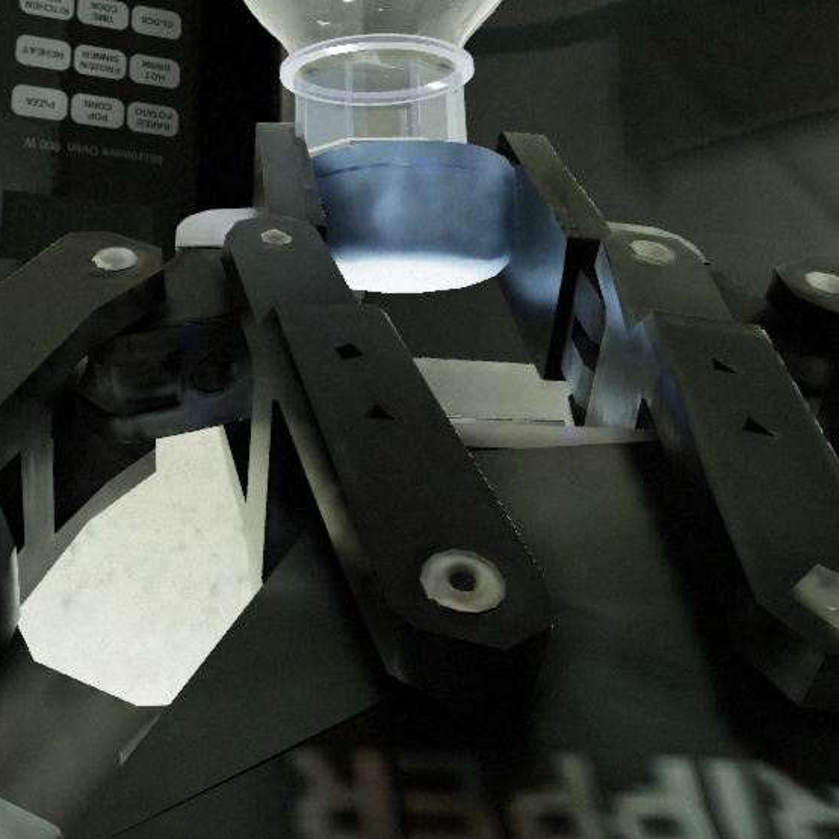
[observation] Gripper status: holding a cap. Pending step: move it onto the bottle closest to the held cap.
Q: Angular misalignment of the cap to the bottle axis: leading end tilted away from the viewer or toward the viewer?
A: away

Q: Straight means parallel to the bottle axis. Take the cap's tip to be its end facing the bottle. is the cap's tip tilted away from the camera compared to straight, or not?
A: yes

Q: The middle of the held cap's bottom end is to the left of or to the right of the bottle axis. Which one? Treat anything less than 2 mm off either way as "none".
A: right

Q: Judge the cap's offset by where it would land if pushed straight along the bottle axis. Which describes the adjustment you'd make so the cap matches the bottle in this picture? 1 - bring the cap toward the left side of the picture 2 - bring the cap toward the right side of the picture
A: 1

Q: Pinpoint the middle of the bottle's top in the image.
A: [379, 161]

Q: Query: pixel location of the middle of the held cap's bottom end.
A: [401, 171]

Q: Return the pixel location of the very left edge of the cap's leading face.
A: [295, 174]

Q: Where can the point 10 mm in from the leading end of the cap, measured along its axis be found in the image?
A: [404, 235]

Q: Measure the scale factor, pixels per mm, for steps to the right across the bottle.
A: 6.6

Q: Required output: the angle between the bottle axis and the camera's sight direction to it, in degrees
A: 75

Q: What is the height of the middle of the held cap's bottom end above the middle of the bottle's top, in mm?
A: 1.6

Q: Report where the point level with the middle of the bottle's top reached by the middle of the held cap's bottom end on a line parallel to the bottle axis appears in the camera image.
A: [401, 161]

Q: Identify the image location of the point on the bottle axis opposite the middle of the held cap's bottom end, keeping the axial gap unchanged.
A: [380, 171]
